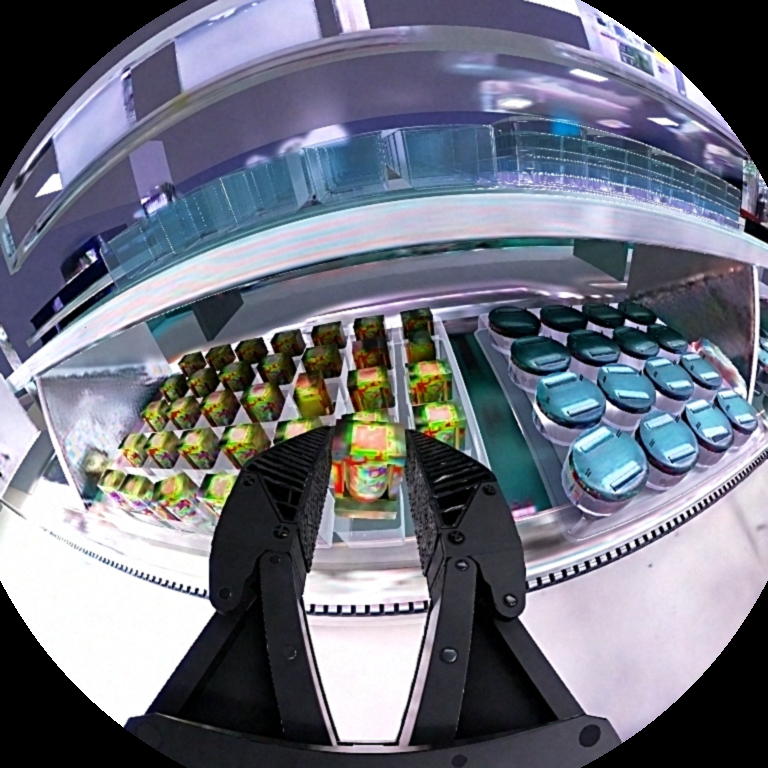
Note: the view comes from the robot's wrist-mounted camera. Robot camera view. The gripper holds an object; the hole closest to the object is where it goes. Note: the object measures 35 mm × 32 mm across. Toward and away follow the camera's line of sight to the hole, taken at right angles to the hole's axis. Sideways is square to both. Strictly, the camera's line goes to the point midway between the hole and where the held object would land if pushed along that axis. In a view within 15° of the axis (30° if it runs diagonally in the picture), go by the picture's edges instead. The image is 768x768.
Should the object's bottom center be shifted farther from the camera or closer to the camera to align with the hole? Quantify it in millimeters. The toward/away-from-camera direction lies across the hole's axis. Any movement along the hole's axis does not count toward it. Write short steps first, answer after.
Bottom at (365, 494), hole at (366, 500)
Gap along the axis ≈ 5.2 mm
Pushed straight in, it lands at (367, 499)
Its miss has a component of 0.5 px farther from the camera
Scale that way ≈ 1.43 px/mm
Offset = 0.5 / 1.43 = 0.3 mm
=> closer, 0.3 mm

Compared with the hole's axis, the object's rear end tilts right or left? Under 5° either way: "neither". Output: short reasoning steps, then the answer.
Bottom at (365, 494)
50 mm back along its center line: (369, 439)
If it were straight, that would be at (342, 440)
The difference has a component of 24.9 px right
At about 2.22 px/mm, that's 24.9 / 2.22 = 11.2 mm
Its rear end leans asin(11.2 / 50) = 13° that way, so its bottom points left
=> right

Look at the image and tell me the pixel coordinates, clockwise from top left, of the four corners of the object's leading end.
(345, 471), (387, 474), (388, 519), (340, 517)

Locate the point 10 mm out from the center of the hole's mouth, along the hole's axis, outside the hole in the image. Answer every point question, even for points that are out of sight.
(362, 491)

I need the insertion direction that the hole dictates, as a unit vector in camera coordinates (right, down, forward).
[0.16, 0.77, 0.62]

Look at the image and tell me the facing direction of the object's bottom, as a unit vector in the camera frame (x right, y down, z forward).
[-0.08, 0.78, 0.62]
